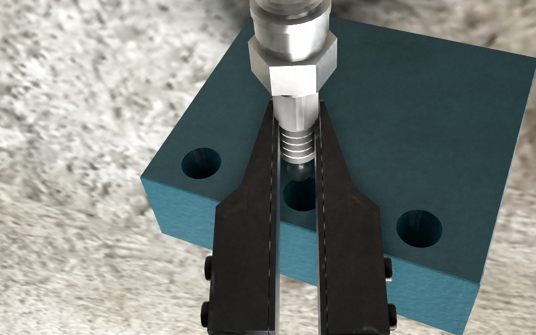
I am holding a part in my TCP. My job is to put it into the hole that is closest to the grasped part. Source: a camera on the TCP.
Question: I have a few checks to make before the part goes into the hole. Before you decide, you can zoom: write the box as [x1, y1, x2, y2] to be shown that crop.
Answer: [200, 90, 370, 260]
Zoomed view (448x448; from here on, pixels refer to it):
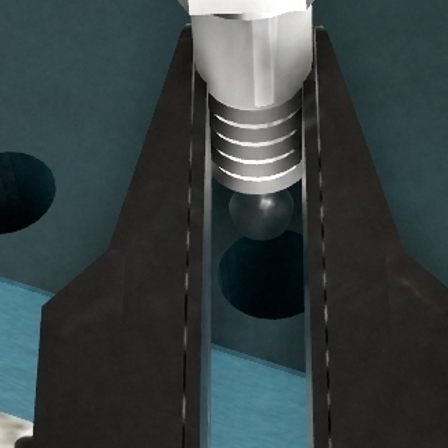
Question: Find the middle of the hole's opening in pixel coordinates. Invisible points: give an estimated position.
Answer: (273, 273)
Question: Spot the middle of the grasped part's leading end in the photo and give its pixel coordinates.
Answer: (262, 218)
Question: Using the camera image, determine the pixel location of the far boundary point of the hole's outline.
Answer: (270, 228)
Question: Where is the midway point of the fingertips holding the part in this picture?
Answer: (254, 24)
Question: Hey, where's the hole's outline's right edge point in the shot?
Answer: (330, 269)
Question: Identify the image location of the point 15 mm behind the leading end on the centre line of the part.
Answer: (256, 116)
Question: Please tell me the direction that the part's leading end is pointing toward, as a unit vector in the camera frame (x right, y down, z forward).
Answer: [0.07, 0.63, 0.77]
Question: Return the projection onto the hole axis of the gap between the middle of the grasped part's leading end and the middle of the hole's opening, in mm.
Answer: 2.8
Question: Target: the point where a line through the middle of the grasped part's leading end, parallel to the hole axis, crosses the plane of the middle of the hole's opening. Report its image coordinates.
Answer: (263, 235)
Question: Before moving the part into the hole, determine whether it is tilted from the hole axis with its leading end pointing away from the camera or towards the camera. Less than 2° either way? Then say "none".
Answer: none
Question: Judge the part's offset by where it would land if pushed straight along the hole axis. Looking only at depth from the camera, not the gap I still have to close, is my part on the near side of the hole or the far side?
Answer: It's on the far side.
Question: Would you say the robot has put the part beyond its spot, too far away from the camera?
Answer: Yes
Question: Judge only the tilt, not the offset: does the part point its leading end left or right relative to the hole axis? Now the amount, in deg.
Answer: 1° left
